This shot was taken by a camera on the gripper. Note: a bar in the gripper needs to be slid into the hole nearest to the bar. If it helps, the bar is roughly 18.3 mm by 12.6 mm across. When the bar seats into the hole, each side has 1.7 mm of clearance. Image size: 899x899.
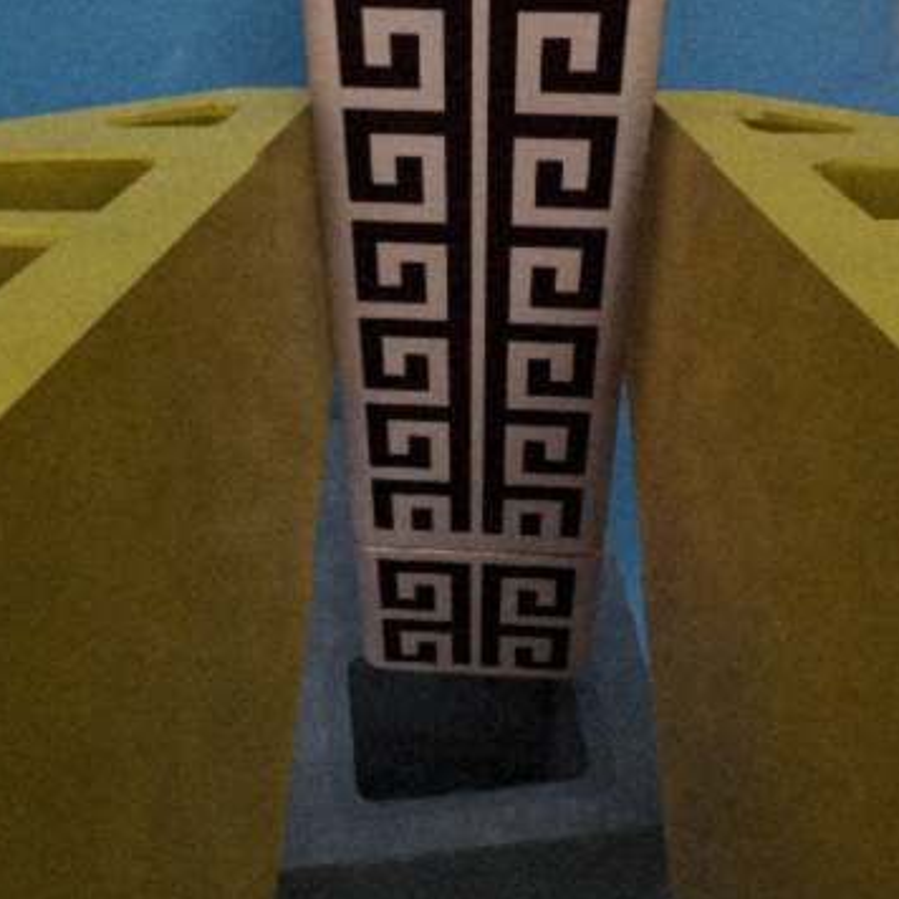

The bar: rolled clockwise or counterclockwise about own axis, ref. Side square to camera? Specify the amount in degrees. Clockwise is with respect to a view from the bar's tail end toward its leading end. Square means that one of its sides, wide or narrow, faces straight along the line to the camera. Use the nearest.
Clockwise, 3 degrees

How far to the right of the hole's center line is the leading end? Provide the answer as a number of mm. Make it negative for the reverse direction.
+1

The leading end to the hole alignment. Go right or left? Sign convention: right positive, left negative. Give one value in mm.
-1

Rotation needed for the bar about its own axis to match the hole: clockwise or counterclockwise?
Counterclockwise

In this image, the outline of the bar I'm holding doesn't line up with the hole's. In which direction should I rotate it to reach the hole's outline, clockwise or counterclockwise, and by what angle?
Counterclockwise, 11°.

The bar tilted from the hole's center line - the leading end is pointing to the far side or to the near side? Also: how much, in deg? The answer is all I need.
Near side, 1 degree

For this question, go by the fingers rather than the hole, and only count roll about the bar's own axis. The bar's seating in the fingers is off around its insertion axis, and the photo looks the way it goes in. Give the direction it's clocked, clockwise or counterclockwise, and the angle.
clockwise, 3°

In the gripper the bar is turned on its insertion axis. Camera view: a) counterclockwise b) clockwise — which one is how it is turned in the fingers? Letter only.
b

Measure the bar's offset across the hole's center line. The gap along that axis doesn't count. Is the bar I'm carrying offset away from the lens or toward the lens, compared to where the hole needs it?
It's offset toward the lens.

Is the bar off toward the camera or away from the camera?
toward the camera
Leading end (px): [476, 620]
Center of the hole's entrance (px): [464, 714]
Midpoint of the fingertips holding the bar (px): [482, 178]
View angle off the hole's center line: 32 degrees
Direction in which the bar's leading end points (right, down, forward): [0.01, 0.73, 0.68]
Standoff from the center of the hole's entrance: 18 mm
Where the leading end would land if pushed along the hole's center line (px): [473, 736]
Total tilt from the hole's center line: 1 degree
